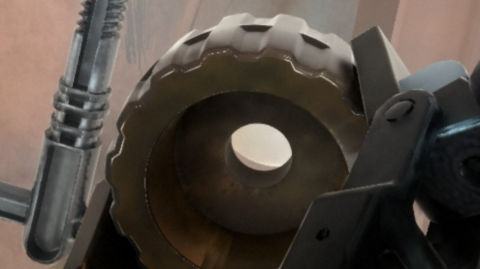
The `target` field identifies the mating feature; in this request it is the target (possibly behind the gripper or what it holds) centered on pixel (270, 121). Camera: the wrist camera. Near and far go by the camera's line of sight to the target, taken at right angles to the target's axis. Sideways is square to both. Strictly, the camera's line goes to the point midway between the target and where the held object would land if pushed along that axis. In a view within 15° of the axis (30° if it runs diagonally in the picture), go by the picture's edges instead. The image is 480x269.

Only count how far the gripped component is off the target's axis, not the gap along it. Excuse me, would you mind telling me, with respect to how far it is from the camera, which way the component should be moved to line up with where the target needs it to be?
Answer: Nearer the camera
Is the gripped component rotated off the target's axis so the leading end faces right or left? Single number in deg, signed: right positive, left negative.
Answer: -1.2
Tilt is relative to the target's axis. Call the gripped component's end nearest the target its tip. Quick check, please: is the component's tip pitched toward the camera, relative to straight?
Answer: No
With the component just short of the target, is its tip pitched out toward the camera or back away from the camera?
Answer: Back away from the camera
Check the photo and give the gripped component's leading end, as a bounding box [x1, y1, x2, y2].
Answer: [135, 12, 392, 257]
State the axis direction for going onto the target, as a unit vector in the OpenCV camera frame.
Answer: [0.10, -0.32, 0.94]
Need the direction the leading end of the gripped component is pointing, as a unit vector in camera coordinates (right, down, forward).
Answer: [0.05, -0.25, 0.97]
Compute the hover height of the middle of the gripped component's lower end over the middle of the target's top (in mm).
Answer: 5.3 mm
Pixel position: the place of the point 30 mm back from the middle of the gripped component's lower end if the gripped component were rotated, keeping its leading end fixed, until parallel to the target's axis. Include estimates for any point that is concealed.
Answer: (240, 196)
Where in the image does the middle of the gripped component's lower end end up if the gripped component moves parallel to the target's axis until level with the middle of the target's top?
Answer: (267, 130)
